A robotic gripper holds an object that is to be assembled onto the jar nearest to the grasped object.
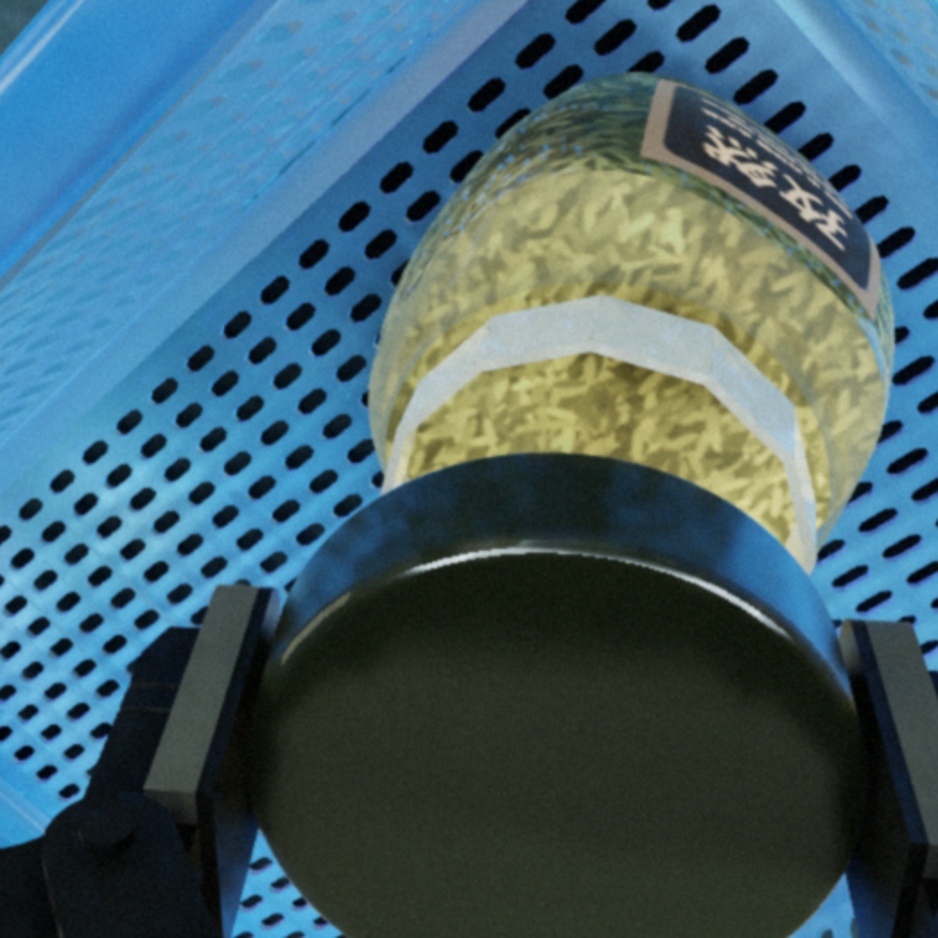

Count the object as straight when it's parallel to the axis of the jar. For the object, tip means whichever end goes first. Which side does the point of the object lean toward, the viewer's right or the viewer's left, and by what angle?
The viewer's left, 7°
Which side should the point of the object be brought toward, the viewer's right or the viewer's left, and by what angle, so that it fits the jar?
The viewer's right, 7°
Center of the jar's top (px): (587, 540)
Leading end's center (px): (551, 691)
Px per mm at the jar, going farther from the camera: 6.4
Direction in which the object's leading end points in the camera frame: [0.12, -0.48, 0.87]
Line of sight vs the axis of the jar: 33 degrees
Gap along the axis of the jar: 31.2 mm
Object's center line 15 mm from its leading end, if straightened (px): (531, 780)
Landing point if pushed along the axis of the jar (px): (583, 543)
